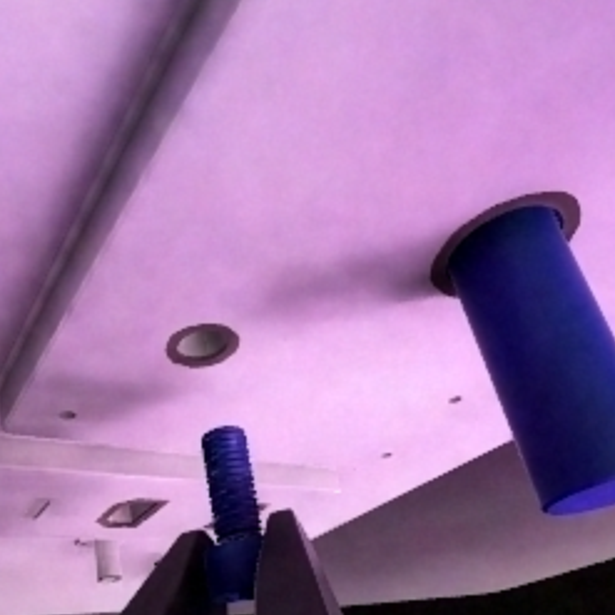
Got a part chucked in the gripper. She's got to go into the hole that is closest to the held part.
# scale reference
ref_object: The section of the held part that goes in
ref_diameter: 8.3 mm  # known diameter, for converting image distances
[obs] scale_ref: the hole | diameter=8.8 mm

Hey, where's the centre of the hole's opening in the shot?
(202, 346)

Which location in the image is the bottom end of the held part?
(223, 435)

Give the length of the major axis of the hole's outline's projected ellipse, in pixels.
52 px

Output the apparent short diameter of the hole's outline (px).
29 px

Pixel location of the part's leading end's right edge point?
(246, 431)

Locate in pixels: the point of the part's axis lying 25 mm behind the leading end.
(247, 574)

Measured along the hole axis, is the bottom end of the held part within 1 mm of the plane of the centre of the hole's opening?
No

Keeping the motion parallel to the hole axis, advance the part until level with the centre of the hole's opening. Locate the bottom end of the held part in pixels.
(211, 374)

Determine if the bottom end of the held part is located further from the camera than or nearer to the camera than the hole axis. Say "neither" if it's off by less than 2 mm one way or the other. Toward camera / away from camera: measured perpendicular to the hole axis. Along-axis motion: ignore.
Further

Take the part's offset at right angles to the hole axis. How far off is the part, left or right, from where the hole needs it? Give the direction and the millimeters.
1 mm right

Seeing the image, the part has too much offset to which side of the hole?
The right
